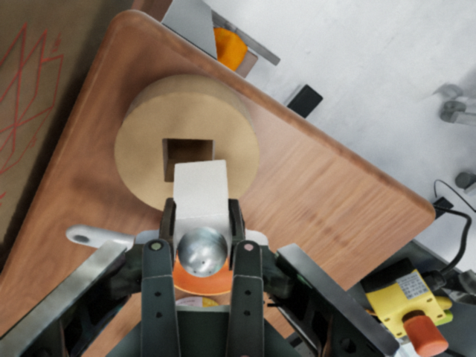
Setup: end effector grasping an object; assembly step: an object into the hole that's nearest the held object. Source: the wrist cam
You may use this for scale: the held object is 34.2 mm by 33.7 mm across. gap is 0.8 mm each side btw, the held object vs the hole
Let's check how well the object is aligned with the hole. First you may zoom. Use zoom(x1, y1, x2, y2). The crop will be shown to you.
zoom(90, 100, 300, 310)
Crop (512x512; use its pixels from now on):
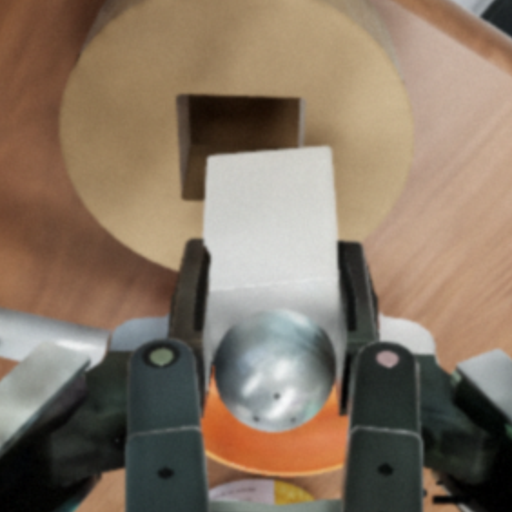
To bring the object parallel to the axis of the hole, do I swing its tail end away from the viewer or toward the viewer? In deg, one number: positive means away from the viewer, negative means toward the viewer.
4
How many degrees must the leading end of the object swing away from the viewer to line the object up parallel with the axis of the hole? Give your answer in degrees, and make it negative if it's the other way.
-4
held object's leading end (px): [275, 202]
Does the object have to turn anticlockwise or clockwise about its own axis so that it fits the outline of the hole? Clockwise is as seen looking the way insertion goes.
clockwise
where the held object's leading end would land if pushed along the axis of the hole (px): [275, 178]
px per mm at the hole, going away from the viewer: 3.0
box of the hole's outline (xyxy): [175, 93, 306, 202]
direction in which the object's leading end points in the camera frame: [-0.09, -0.51, 0.86]
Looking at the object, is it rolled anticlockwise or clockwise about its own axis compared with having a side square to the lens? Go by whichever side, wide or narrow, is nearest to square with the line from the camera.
anticlockwise
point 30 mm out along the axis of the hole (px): [238, 213]
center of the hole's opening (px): [241, 151]
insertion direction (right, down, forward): [-0.09, -0.57, 0.81]
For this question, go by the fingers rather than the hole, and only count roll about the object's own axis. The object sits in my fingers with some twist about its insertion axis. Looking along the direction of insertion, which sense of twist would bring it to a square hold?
Clockwise
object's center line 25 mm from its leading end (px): [275, 253]
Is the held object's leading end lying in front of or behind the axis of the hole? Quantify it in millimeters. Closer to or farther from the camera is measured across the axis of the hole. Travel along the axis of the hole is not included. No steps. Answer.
9.3 mm behind
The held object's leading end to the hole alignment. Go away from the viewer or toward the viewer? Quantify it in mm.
9.3 mm toward
